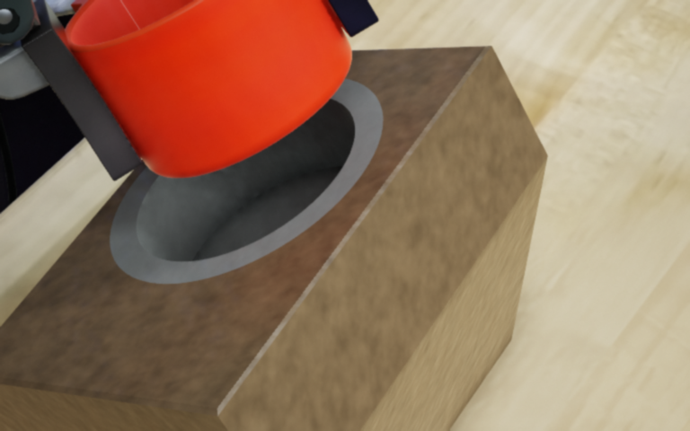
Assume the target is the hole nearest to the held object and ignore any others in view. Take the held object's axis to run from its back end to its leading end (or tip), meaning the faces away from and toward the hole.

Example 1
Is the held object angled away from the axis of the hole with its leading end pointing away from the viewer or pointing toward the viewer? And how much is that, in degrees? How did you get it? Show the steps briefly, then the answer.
Leading end at [253, 113]
20 mm back along its center line: [207, 36]
If it were straight, that would be at [209, 40]
The difference has a component of 5.6 px away from the viewer
At about 2.01 px/mm, that's 5.6 / 2.01 = 2.8 mm
Its back end leans asin(2.8 / 20) = 8° that way, so its leading end points toward the viewer
=> 8° toward
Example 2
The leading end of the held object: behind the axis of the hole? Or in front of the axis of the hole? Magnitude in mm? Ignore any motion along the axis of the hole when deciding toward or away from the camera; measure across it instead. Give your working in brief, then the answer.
Leading end at [253, 113], hole at [244, 175]
Gap along the axis ≈ 11.8 mm
Pushed straight in, it lands at [278, 154]
Its miss has a component of 0.0 px away from the viewer
Scale that way ≈ 2.21 px/mm
Offset = 0.0 / 2.21 = 0.0 mm
=> 0.0 mm
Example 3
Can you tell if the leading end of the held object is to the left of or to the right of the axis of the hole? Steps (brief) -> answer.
Leading end at [253, 113], hole at [244, 175]
Gap along the axis ≈ 11.8 mm
Pushed straight in, it lands at [278, 154]
Its miss has a component of 40.7 px to the right
Scale that way ≈ 4.58 px/mm
Offset = 40.7 / 4.58 = 8.9 mm
=> Right
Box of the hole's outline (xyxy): [136, 95, 354, 261]
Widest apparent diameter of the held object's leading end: 230 px
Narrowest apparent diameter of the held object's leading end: 76 px
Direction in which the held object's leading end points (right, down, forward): [0.47, 0.79, 0.40]
